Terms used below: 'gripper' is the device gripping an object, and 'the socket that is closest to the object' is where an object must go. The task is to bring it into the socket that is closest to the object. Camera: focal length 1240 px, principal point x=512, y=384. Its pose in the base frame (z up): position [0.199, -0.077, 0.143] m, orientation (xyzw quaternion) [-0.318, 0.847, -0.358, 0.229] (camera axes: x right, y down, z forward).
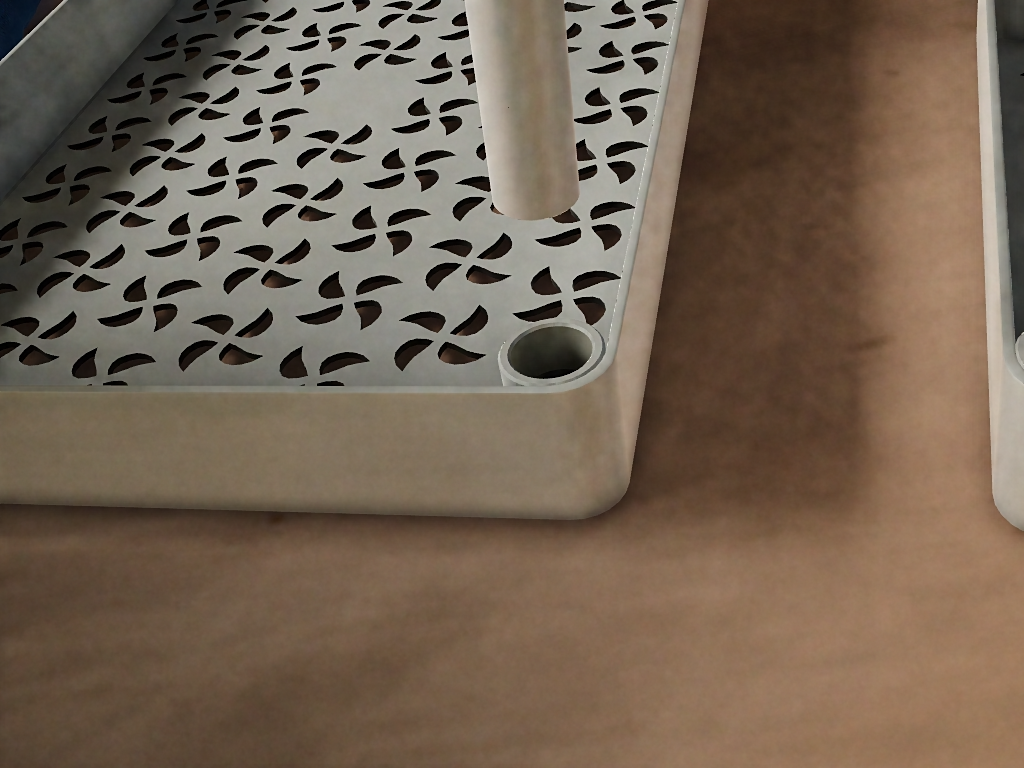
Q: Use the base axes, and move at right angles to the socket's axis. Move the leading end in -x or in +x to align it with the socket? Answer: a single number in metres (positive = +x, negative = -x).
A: -0.0017

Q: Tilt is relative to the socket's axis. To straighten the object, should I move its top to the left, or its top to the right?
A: Top to the left

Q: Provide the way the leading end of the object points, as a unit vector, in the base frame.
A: [0.06, 0.02, -1.00]

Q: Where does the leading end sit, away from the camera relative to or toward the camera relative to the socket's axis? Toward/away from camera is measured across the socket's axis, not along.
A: Away

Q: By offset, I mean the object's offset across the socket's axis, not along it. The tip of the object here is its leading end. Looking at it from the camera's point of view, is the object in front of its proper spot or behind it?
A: behind

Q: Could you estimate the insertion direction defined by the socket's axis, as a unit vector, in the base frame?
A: [0.00, 0.00, -1.00]

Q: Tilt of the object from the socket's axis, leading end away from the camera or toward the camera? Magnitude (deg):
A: Away, 1.6°

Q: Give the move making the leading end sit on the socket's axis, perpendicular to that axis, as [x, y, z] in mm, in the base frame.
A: [-1.7, 3.8, 0.0]
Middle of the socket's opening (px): x=550, y=350
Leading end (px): x=536, y=196
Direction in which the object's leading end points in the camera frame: [0.11, 0.74, 0.66]
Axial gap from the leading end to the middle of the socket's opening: 0.0242 m
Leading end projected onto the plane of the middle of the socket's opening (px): x=560, y=332
